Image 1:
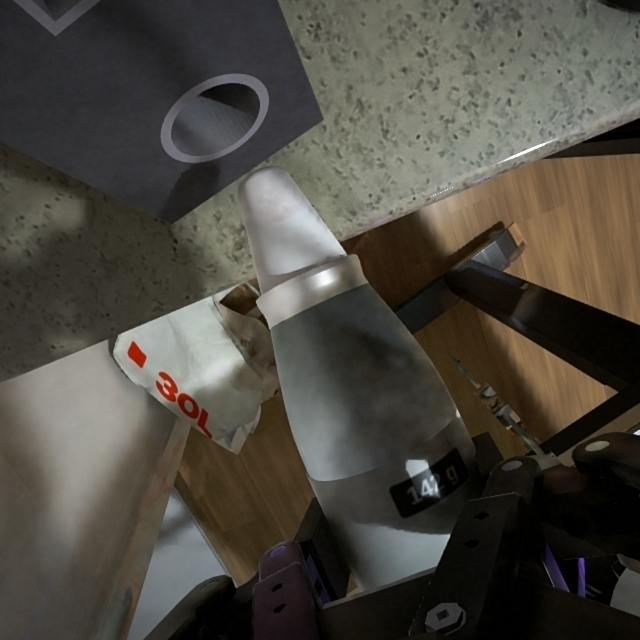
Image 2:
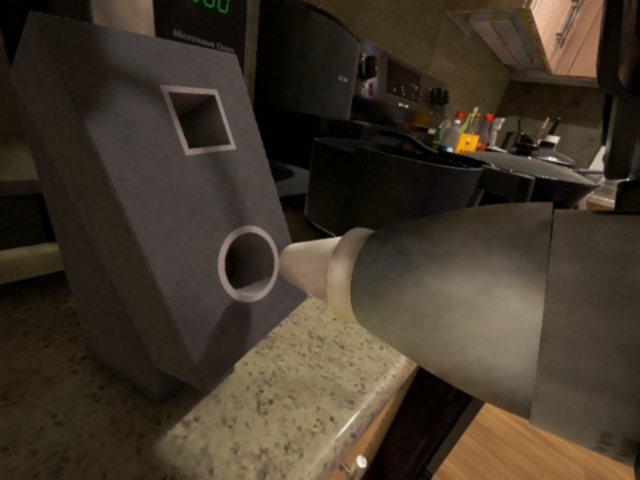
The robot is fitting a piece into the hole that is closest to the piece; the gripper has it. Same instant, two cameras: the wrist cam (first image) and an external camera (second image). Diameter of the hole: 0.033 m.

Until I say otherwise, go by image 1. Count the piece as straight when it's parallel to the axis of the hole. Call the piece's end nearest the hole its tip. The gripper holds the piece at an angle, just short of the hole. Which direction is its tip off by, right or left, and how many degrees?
Right, 6 degrees

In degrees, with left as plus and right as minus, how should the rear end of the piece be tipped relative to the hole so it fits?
-6°

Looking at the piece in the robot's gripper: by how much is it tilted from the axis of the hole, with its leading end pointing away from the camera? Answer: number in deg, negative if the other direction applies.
-7

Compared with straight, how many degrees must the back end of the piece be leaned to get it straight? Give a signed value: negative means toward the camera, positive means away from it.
-7°

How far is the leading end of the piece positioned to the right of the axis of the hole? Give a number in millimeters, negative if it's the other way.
+2.9

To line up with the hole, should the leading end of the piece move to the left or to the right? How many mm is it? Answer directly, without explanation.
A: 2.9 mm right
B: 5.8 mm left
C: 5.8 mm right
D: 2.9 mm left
D
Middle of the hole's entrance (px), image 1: (217,122)
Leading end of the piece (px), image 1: (259,176)
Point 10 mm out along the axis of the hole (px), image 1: (231,146)
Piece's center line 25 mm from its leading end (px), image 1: (290,244)
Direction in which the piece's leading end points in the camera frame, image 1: [-0.42, -0.91, 0.02]
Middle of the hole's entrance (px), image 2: (251,263)
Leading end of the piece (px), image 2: (289,261)
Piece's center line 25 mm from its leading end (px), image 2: (330,269)
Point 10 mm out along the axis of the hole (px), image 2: (264,263)
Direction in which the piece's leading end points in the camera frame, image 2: [-0.76, -0.09, 0.64]
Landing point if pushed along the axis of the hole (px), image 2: (255,261)
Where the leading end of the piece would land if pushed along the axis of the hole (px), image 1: (224,117)

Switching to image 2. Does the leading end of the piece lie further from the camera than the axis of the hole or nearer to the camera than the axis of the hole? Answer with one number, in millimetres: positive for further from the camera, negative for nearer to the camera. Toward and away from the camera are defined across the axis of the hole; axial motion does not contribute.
+2.7

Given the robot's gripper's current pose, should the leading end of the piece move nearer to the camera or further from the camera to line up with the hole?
Nearer
